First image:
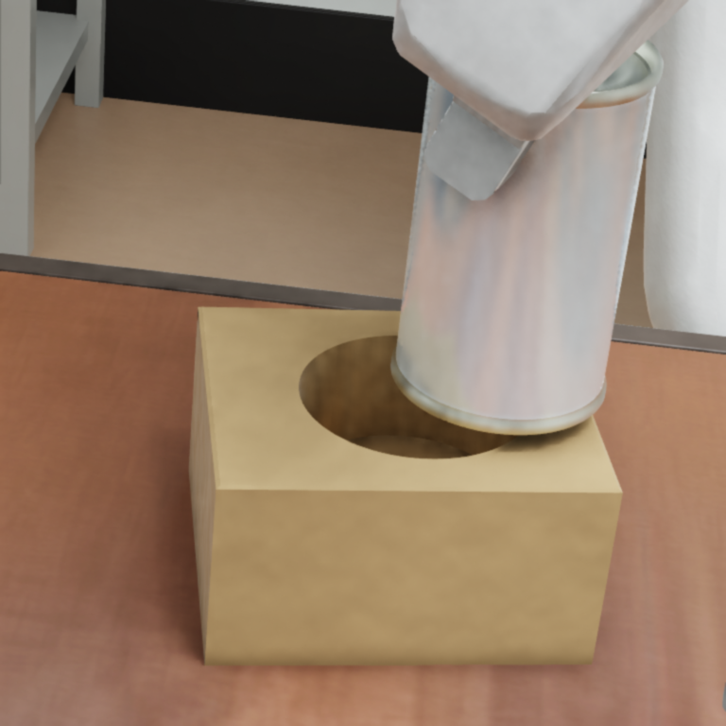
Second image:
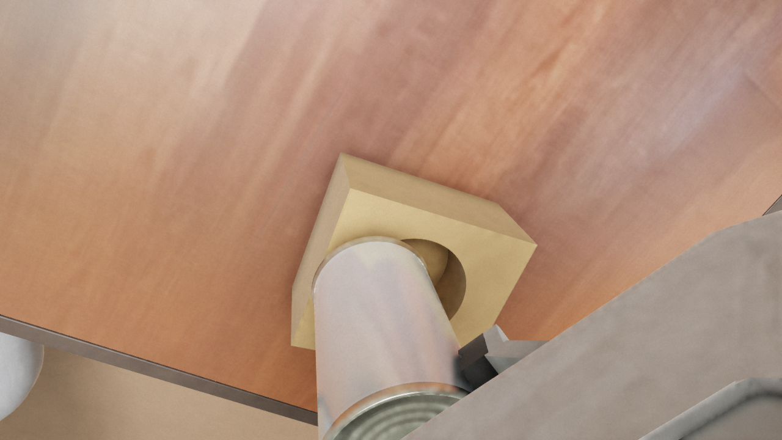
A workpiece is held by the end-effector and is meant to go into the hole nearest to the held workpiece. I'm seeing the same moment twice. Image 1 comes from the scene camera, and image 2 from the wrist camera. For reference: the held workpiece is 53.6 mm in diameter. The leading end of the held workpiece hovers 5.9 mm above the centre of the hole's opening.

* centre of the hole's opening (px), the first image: [415, 394]
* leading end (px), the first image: [497, 378]
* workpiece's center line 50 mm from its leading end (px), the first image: [524, 197]
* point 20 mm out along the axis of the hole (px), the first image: [423, 324]
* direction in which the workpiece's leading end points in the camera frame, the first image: [-0.10, 0.86, 0.50]
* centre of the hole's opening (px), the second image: [407, 293]
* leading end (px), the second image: [371, 287]
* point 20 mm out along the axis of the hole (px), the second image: [416, 318]
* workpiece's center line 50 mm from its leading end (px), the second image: [389, 366]
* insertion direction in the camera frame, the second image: [-0.18, -0.42, 0.89]
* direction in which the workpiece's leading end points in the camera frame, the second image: [-0.17, -0.43, 0.89]
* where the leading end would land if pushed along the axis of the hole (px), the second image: [369, 280]
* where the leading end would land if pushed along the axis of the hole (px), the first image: [494, 399]
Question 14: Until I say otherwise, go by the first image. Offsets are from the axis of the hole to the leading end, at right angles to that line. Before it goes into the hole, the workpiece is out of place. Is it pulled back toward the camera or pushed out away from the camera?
Pushed out
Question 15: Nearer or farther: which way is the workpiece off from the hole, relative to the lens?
Farther
